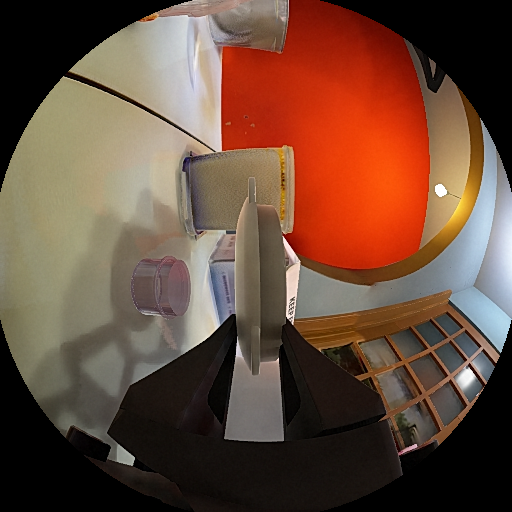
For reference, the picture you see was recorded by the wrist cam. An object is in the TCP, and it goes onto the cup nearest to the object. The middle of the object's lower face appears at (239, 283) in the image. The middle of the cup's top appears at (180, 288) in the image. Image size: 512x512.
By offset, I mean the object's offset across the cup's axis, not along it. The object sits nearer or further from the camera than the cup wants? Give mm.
Further, 27 mm.
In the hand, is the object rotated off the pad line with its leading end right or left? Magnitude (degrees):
85° left
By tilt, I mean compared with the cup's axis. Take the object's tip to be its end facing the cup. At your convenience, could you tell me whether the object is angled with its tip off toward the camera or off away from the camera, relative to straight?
Toward
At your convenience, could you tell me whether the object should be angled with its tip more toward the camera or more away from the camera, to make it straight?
Away
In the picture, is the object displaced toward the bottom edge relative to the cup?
No
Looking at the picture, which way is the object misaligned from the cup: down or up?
Up
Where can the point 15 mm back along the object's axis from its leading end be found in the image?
(257, 283)
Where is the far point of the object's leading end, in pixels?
(241, 284)
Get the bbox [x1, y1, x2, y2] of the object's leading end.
[233, 215, 241, 352]
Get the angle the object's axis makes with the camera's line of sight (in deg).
87
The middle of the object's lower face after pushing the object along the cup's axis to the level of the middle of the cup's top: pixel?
(193, 283)
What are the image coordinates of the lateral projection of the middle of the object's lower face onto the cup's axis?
(234, 288)
